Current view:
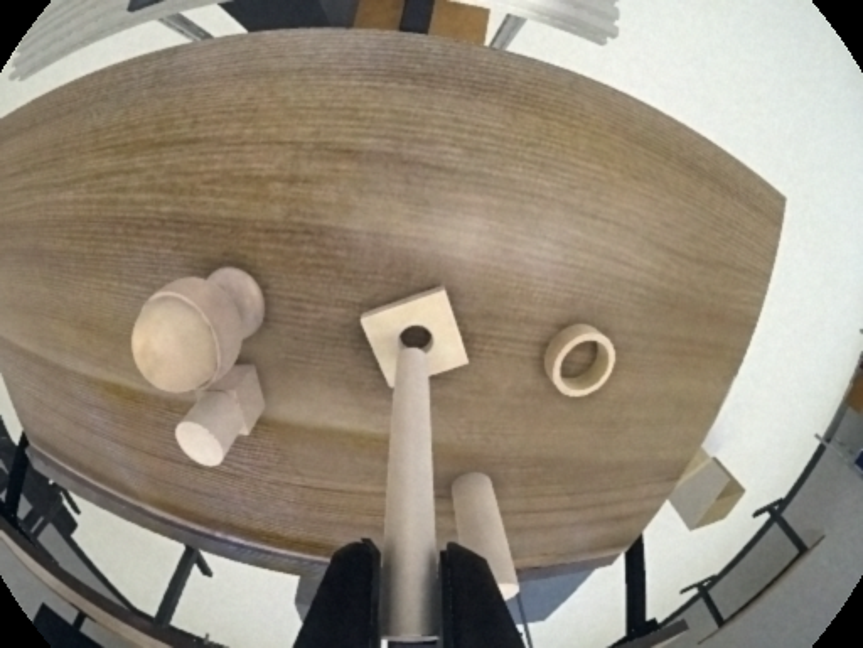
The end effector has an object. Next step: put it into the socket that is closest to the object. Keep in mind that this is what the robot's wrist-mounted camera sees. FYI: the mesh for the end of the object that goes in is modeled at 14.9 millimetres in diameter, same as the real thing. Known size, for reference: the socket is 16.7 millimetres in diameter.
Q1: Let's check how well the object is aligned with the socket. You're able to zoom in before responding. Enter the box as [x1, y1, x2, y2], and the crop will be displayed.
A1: [320, 290, 490, 460]
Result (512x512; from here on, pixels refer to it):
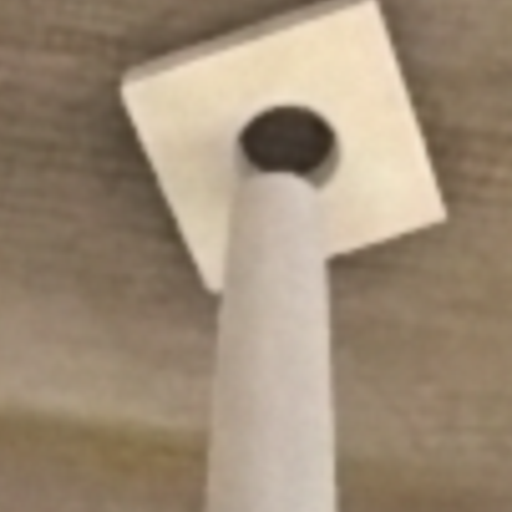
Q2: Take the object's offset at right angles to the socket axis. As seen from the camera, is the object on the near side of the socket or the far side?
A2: far
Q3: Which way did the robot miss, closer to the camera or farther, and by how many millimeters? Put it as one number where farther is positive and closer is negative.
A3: +2.0 mm
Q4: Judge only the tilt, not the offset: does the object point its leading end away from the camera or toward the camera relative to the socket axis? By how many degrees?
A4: toward, 9 deg
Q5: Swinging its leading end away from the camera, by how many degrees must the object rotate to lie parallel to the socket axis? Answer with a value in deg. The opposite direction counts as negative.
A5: 9
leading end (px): [276, 210]
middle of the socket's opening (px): [287, 153]
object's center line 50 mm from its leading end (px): [277, 458]
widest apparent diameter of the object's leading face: 95 px
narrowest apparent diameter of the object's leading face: 76 px
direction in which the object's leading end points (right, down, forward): [-0.05, -0.51, 0.86]
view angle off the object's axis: 36 deg
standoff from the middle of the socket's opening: 17.5 mm
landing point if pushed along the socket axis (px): [275, 164]
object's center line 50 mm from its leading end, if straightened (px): [279, 408]
